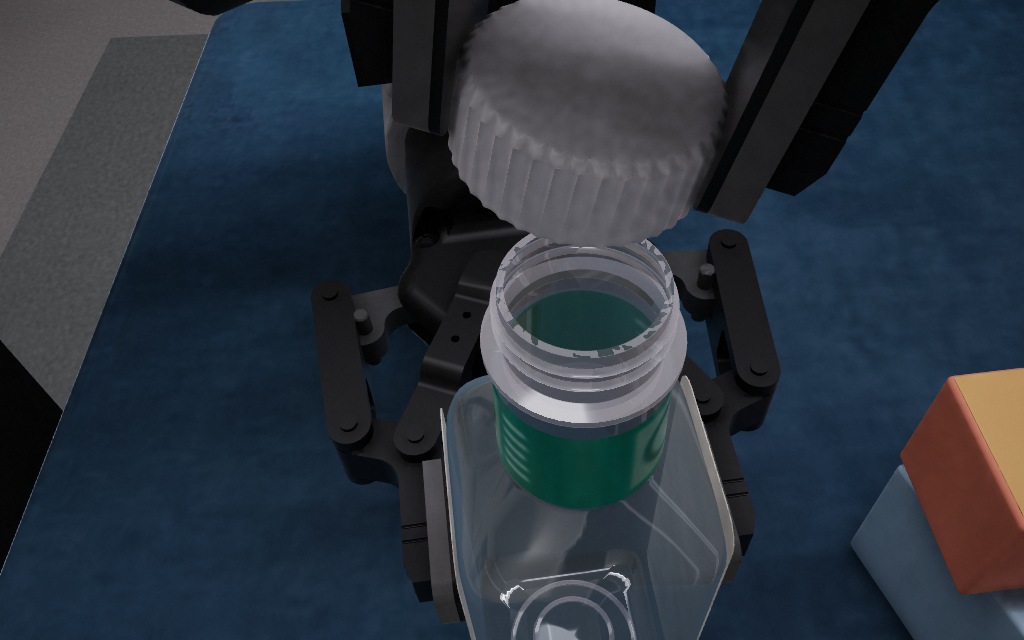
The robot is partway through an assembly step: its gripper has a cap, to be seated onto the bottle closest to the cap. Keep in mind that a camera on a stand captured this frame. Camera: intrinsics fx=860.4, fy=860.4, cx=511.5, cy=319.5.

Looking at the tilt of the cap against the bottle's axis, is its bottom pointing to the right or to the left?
left
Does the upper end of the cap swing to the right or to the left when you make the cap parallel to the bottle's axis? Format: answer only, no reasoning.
left
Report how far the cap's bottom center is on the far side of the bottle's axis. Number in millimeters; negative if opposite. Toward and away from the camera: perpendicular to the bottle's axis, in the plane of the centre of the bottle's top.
0.4
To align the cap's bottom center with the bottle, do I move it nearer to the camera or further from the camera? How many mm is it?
nearer, 0.4 mm
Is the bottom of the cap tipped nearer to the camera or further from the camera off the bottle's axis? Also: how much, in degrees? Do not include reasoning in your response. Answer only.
further, 1.3 deg
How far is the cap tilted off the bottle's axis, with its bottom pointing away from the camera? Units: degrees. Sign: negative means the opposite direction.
1.3
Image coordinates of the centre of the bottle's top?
(584,284)
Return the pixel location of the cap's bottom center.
(576,150)
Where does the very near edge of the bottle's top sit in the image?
(583,358)
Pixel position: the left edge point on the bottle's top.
(494,283)
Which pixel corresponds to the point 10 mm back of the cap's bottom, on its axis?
(591,95)
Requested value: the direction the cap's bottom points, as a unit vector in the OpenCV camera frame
[-0.15, 0.58, 0.80]
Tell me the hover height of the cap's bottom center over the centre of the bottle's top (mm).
29.0 mm
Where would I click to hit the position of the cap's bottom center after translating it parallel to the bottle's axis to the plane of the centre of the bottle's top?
(575,282)
